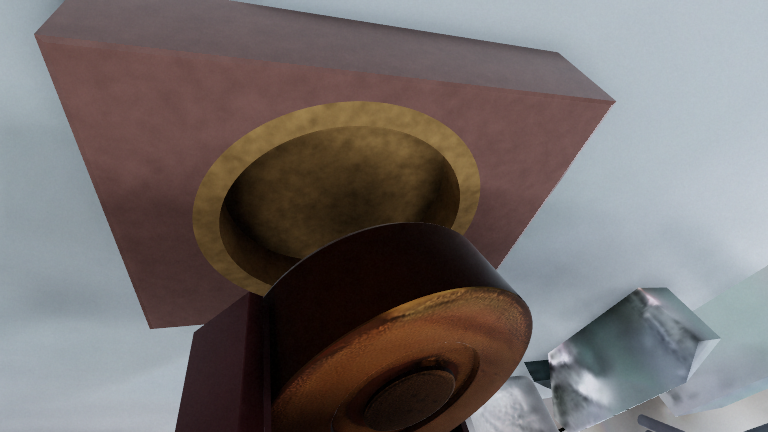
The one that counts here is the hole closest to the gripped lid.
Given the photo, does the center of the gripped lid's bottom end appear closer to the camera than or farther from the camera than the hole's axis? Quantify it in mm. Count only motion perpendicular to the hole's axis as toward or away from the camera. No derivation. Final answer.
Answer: Farther, 7.9 mm

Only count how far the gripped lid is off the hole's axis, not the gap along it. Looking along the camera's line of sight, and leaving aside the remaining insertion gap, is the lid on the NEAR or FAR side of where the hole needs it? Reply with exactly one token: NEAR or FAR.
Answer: FAR

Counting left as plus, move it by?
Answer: 1.0 mm

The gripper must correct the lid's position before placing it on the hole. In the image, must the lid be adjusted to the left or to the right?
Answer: To the left

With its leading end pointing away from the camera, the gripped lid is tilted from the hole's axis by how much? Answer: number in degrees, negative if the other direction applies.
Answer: 8

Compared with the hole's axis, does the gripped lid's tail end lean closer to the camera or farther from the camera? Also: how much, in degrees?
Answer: Closer, 8 deg
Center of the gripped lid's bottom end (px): (370, 318)
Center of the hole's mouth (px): (347, 227)
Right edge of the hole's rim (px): (459, 202)
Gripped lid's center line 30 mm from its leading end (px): (412, 403)
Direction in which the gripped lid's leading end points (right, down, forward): [-0.40, -0.56, 0.73]

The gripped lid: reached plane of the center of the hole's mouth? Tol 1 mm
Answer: No
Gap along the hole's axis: 33.1 mm
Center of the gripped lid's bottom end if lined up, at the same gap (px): (364, 306)
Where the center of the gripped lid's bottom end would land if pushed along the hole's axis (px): (352, 240)
